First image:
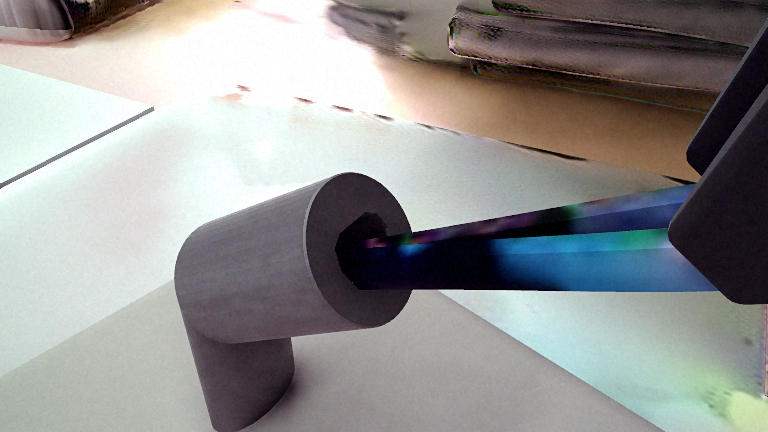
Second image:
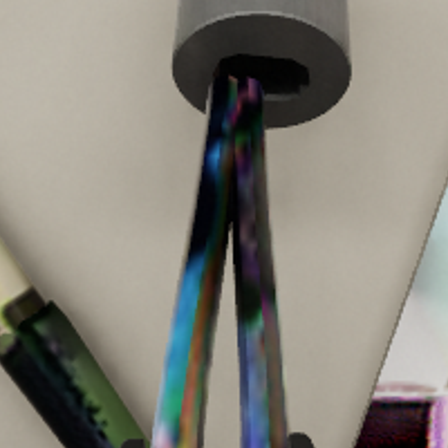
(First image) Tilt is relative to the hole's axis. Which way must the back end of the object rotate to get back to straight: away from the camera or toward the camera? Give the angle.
Toward the camera, 3°
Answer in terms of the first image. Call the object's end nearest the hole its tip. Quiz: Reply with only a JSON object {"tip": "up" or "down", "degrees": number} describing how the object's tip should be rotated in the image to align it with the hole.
{"tip": "down", "degrees": 5}
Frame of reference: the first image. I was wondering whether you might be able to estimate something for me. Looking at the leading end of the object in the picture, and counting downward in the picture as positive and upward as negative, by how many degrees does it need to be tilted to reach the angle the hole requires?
+5°
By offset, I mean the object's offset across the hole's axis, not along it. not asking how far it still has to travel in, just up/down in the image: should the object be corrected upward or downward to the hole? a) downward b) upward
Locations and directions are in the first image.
b
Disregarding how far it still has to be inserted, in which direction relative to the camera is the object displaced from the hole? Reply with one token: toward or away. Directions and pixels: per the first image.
toward
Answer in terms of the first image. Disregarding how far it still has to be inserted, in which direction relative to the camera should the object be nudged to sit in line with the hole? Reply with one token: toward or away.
away
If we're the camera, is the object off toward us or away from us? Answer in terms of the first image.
toward us
